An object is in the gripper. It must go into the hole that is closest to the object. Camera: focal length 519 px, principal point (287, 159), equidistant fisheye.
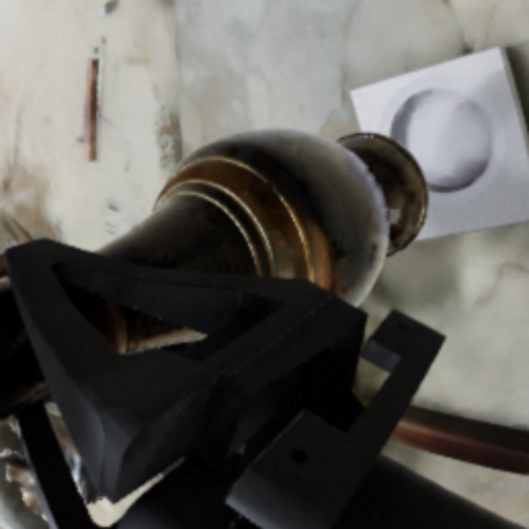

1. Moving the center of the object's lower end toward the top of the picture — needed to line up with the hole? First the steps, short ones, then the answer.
Leading end at (369, 195), hole at (440, 141)
Gap along the axis ≈ 96.7 mm
Pushed straight in, it lands at (410, 161)
Its miss has a component of 23.4 px toward the bottom of the picture
Scale that way ≈ 1.26 px/mm
Offset = 23.4 / 1.26 = 18.6 mm
=> Yes

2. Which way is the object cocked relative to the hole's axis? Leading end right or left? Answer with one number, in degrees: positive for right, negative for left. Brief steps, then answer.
Leading end at (369, 195)
50 mm back along its center line: (331, 211)
If it were straight, that would be at (337, 221)
The difference has a component of 6.7 px left
At about 1.74 px/mm, that's 6.7 / 1.74 = 3.9 mm
Its rear end leans asin(3.9 / 50) = 4° that way, so its leading end points right
=> +4

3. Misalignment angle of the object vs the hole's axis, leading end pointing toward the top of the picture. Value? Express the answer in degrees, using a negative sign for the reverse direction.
-5

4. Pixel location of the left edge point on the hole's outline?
(389, 135)

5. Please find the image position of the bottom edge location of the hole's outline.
(436, 192)
